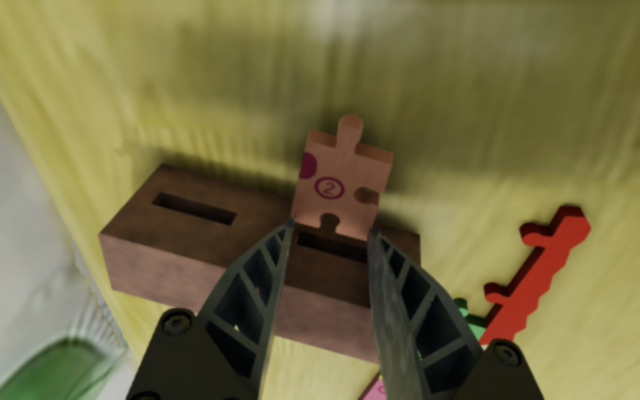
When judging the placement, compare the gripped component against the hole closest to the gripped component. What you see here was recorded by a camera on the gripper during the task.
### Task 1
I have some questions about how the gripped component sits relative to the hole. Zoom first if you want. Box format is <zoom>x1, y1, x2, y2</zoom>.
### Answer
<zoom>190, 80, 430, 320</zoom>
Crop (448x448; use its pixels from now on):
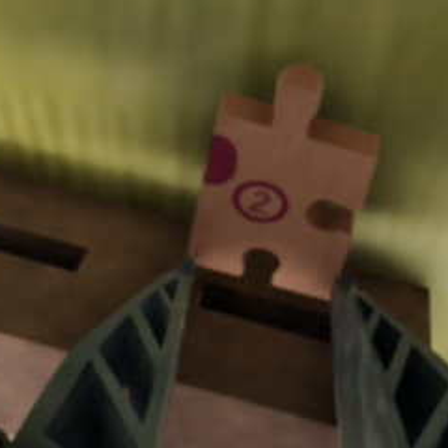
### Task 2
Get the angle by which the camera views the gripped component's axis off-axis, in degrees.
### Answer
40.7
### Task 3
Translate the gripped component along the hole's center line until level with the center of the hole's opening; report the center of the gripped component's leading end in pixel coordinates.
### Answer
[251, 298]
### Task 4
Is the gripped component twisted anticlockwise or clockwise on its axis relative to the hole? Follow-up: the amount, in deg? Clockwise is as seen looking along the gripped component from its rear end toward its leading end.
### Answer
1.1° anticlockwise
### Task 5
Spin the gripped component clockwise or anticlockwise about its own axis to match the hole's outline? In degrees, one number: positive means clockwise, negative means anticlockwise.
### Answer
1.1
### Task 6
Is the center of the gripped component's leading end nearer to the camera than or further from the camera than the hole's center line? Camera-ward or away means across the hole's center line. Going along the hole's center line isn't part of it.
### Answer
Further
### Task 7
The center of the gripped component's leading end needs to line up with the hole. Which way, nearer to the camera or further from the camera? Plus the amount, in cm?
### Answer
0.21 cm nearer
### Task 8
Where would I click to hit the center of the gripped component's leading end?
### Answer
[260, 270]
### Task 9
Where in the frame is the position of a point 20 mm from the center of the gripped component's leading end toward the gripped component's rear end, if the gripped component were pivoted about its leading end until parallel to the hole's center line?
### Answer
[283, 196]
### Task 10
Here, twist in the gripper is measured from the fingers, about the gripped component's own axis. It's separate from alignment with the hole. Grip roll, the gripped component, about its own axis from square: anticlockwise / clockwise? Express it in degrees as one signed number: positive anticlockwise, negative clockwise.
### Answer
-7.8
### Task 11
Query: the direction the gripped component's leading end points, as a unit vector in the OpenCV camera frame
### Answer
[-0.19, 0.67, 0.72]
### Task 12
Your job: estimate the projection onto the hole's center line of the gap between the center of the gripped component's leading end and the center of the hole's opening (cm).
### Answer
0.86
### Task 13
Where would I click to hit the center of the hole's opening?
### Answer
[274, 313]
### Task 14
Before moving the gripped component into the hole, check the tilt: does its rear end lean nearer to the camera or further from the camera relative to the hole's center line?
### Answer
Nearer
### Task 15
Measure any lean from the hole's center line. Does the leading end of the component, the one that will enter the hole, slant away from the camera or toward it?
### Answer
away
